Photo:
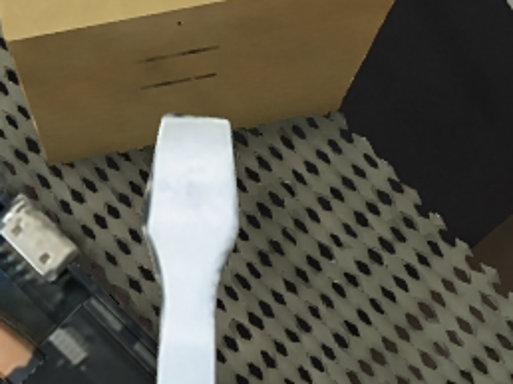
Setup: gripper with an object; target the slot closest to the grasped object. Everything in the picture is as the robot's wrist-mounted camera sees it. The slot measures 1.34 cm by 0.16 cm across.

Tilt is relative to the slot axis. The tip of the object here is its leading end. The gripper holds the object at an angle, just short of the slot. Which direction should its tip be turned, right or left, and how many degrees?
Left, 13 degrees
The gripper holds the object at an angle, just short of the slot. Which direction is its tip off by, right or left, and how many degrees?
Right, 13 degrees
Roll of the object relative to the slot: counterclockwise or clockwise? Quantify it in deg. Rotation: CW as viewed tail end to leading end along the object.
9 degrees counterclockwise
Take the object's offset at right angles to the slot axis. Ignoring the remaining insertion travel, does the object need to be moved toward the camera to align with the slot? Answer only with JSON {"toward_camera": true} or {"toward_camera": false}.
{"toward_camera": false}
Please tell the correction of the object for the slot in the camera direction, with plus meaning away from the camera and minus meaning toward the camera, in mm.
+3.6 mm
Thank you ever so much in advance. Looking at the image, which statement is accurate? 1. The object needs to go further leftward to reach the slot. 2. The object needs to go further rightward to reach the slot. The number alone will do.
1
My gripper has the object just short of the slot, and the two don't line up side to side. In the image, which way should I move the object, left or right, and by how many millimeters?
Left, 0.8 mm
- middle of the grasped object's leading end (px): (195, 112)
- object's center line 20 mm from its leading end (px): (191, 248)
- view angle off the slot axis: 70 degrees
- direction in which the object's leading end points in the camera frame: [0.05, -0.96, 0.27]
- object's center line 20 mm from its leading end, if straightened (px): (223, 245)
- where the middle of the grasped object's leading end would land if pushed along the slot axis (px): (180, 45)
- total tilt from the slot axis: 13 degrees
